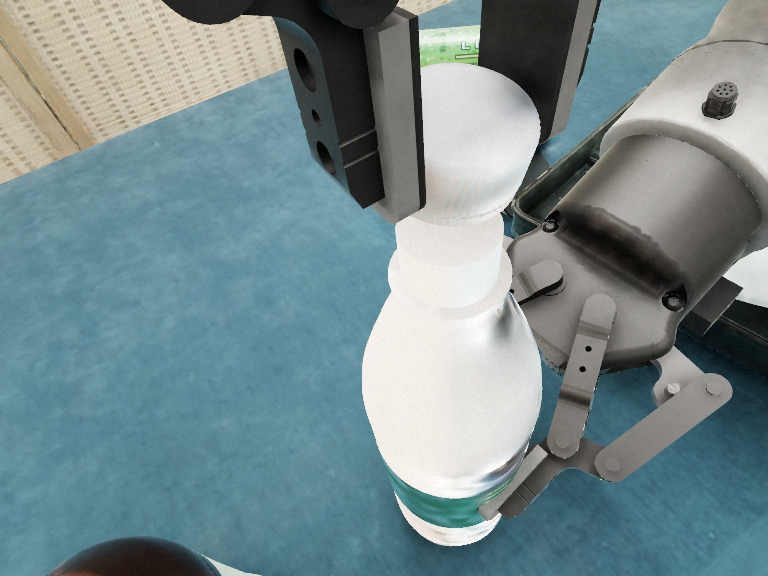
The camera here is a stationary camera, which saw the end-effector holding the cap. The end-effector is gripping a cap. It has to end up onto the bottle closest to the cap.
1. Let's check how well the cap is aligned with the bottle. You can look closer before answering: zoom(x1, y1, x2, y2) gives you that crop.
zoom(290, 60, 570, 340)
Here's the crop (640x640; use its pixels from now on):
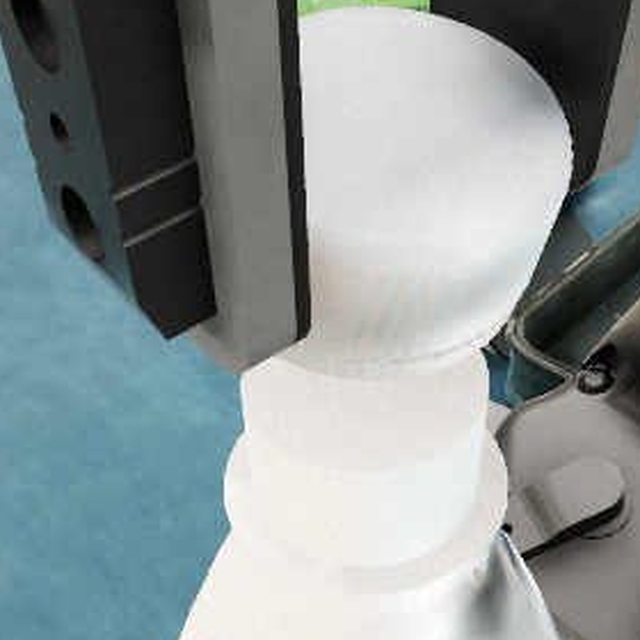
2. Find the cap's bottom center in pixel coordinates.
(360, 254)
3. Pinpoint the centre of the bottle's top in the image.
(362, 378)
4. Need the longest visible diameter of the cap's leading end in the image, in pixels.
322
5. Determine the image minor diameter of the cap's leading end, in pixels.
238
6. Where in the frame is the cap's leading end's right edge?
(521, 265)
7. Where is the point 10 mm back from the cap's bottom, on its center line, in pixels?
(375, 178)
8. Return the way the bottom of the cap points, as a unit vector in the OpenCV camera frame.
[-0.02, 0.49, 0.87]
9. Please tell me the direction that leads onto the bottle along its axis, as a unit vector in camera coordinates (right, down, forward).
[0.11, 0.61, 0.79]
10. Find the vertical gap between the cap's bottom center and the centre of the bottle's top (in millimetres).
9
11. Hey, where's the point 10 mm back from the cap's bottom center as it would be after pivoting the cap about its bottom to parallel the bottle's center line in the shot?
(360, 168)
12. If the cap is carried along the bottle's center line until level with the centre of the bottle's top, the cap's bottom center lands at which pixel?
(360, 319)
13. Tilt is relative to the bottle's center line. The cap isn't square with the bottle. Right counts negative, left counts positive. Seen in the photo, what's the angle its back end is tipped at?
-8°
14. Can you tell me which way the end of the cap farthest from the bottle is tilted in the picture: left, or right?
Right
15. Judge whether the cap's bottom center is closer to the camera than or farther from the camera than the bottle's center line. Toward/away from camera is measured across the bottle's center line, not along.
Farther
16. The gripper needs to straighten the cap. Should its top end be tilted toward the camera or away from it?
away
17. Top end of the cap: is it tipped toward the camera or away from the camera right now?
toward
